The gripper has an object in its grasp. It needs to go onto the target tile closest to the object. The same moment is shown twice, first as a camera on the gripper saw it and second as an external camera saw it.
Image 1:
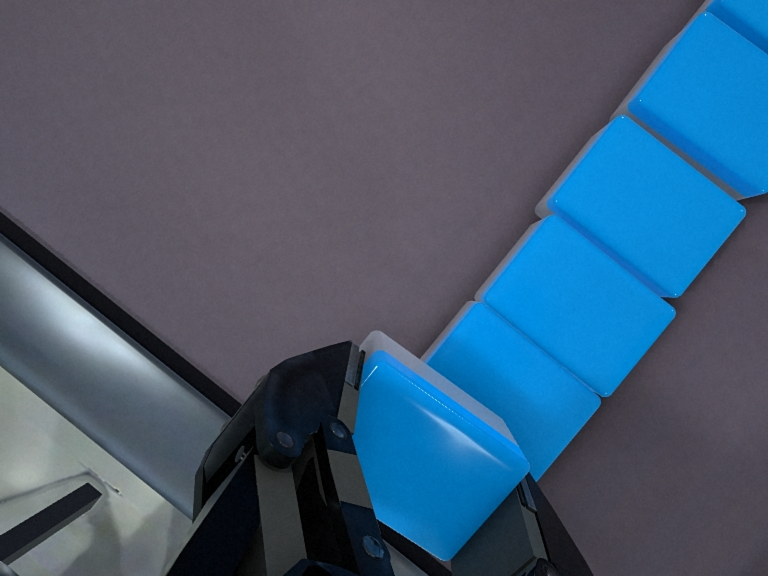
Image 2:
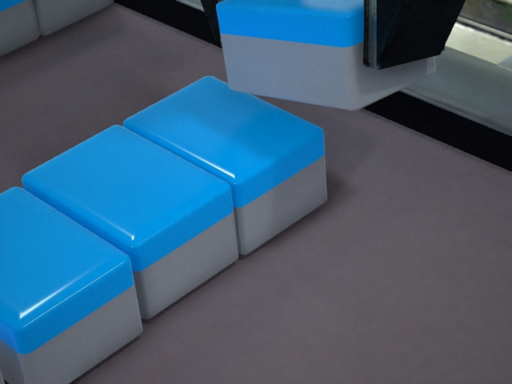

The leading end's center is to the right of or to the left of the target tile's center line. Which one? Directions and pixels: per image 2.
right
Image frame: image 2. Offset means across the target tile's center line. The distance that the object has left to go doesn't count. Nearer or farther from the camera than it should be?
farther
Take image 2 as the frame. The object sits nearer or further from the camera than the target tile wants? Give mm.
Further, 1 mm.
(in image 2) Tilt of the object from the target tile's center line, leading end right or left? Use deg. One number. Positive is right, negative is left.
+4
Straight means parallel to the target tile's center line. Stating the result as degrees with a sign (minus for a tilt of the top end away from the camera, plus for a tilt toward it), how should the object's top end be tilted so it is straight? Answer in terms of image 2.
+14°
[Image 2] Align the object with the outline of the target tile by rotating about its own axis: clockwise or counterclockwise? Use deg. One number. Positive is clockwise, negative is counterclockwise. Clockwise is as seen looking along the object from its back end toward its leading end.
+2
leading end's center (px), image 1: (405, 420)
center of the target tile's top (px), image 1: (506, 394)
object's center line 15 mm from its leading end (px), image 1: (410, 445)
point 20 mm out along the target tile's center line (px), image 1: (519, 407)
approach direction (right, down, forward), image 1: [0.03, 0.00, 1.00]
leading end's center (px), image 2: (330, 82)
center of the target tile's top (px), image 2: (221, 123)
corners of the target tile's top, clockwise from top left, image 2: (118, 119), (208, 71), (326, 126), (235, 183)
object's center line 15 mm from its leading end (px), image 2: (324, 32)
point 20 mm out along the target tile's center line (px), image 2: (214, 64)
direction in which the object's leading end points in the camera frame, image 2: [0.14, 0.92, 0.37]
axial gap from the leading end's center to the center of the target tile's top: 10 mm
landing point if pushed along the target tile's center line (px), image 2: (332, 111)
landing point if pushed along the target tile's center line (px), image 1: (404, 412)
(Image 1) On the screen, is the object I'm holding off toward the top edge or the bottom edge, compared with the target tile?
bottom
